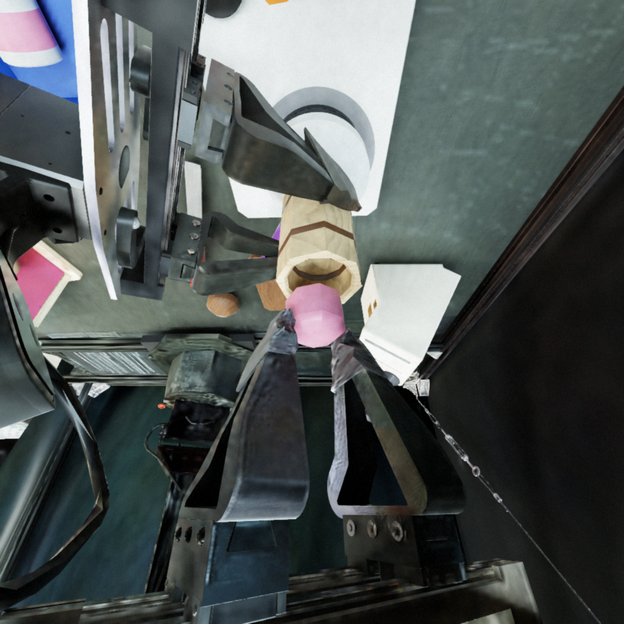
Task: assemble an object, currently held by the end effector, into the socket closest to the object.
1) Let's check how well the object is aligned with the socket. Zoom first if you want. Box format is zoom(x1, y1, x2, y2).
zoom(250, 240, 410, 400)
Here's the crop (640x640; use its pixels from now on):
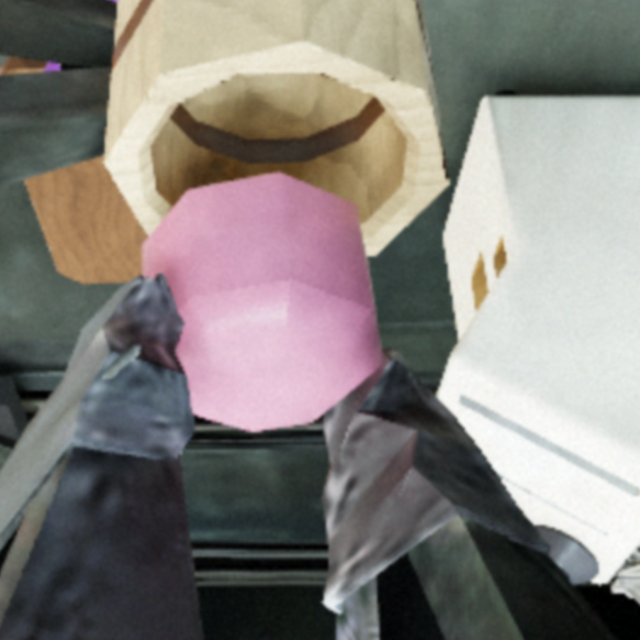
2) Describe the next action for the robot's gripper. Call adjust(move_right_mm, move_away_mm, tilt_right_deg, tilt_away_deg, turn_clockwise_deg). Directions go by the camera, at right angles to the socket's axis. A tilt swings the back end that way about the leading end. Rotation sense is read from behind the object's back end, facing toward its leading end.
adjust(3.4, -3.4, -3, 3, 0)
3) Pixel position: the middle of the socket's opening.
(280, 173)
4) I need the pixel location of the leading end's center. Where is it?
(255, 225)
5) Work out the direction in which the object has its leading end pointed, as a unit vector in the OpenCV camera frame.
[-0.06, -0.79, 0.62]
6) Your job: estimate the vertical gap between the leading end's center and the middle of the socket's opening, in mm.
5.9 mm
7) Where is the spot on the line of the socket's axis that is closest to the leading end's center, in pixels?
(281, 208)
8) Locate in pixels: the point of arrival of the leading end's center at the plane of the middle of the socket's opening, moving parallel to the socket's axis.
(255, 190)
